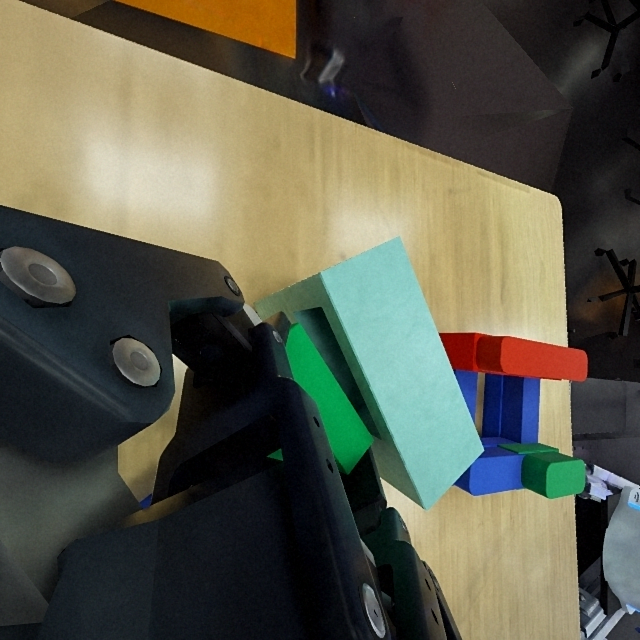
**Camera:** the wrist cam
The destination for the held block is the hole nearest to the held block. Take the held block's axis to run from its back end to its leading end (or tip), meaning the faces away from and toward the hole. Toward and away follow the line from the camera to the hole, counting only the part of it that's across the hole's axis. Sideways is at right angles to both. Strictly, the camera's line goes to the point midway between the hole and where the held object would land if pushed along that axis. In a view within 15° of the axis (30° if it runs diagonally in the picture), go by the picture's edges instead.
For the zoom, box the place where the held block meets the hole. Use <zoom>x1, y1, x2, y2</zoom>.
<zoom>190, 200, 490, 500</zoom>
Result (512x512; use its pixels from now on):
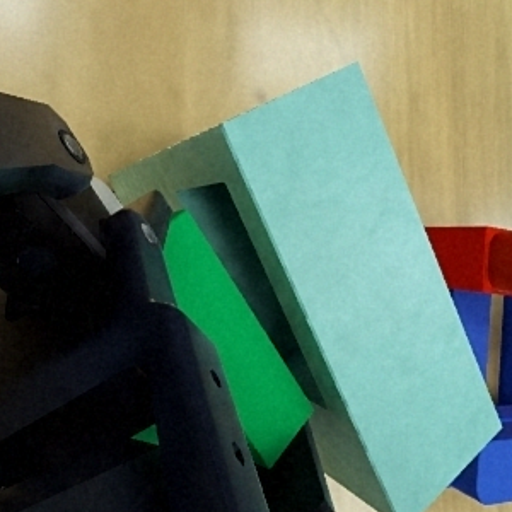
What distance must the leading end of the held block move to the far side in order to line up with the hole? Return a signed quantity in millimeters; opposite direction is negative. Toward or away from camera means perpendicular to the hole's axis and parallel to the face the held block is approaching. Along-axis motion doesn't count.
1.9
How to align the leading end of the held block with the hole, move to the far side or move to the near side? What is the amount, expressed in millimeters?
far side, 1.9 mm
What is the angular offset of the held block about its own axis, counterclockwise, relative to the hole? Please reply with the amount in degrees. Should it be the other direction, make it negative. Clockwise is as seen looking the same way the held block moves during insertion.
1
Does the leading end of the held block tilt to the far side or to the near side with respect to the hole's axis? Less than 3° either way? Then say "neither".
far side
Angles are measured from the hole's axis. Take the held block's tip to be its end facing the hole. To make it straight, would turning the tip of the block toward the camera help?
Yes
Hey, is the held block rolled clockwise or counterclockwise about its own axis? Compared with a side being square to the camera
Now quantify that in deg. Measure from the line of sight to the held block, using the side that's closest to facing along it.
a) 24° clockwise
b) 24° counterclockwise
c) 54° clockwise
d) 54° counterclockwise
a
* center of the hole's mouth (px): [246, 292]
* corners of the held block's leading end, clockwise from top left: [133, 222], [186, 208], [315, 411], [244, 390]
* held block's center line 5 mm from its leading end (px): [207, 324]
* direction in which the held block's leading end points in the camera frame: [0.66, -0.53, 0.53]
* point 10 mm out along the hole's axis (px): [218, 311]
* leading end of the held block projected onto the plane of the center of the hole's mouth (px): [249, 293]
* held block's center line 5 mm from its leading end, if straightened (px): [204, 322]
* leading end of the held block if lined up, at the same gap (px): [217, 311]
